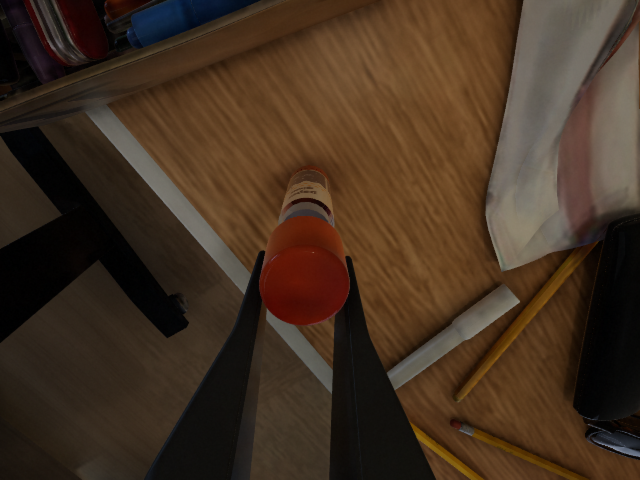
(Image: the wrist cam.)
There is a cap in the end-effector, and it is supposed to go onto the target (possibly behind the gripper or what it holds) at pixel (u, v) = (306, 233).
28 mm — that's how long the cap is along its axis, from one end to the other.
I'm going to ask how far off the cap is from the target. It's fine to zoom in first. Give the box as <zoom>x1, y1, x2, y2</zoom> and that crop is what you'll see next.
<zoom>230, 150, 380, 300</zoom>
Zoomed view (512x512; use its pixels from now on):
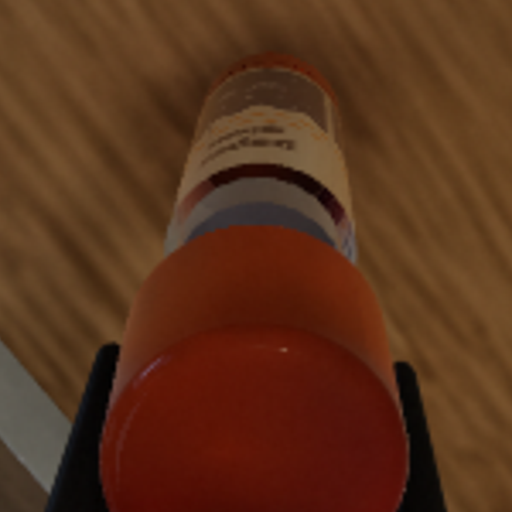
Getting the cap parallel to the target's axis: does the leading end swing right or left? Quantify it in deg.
1 degree right
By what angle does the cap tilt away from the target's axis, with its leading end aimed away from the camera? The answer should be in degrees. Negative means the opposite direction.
0
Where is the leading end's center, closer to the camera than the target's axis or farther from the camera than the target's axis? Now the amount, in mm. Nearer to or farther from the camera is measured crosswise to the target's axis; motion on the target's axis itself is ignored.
5.0 mm closer
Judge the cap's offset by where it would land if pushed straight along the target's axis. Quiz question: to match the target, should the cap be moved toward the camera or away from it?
Away from it
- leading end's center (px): (255, 347)
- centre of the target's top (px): (259, 285)
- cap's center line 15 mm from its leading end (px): (258, 411)
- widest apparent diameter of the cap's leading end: 262 px
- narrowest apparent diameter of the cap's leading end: 239 px
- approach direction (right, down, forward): [-0.03, -0.36, 0.93]
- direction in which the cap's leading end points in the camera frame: [-0.05, -0.37, 0.93]
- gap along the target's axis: 31.6 mm
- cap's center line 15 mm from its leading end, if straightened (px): (254, 411)
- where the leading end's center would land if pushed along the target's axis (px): (257, 247)
